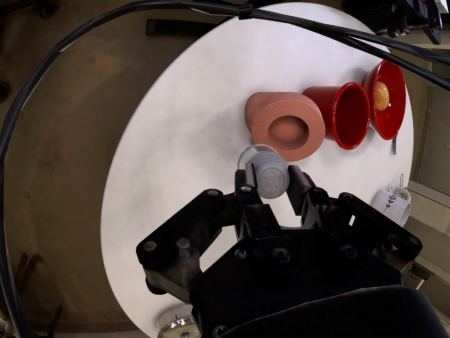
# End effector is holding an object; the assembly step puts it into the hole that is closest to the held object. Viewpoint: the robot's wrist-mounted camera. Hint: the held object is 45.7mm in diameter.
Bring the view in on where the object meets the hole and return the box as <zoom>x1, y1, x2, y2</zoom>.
<zoom>160, 60, 370, 270</zoom>
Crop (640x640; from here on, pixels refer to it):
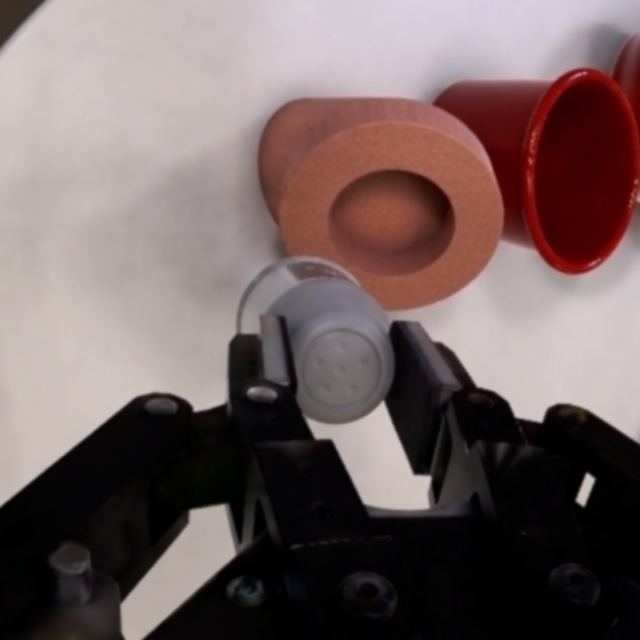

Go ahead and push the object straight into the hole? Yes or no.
No. Swing the object's tail end 11° left and 34° away from the camera, pivoting on its leading end. Move the object 31.3 mm right and 8.6 mm towards the camera. Then guide it straight in.

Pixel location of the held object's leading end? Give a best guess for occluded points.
(303, 323)

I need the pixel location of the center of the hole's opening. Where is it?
(391, 225)

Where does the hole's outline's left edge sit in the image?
(327, 224)

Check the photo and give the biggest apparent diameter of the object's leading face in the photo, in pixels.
135 px

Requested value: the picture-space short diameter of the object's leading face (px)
131 px

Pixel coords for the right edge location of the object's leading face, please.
(369, 322)

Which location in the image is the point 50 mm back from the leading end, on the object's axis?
(325, 352)

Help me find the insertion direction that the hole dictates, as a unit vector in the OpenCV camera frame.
[0.18, -0.69, 0.70]

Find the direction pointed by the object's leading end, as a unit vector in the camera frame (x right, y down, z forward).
[0.03, -0.17, 0.99]

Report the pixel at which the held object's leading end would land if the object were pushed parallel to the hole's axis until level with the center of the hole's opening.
(310, 242)

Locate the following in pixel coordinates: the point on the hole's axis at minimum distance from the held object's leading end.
(397, 306)

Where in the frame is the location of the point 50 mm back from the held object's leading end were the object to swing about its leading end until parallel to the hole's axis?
(290, 441)
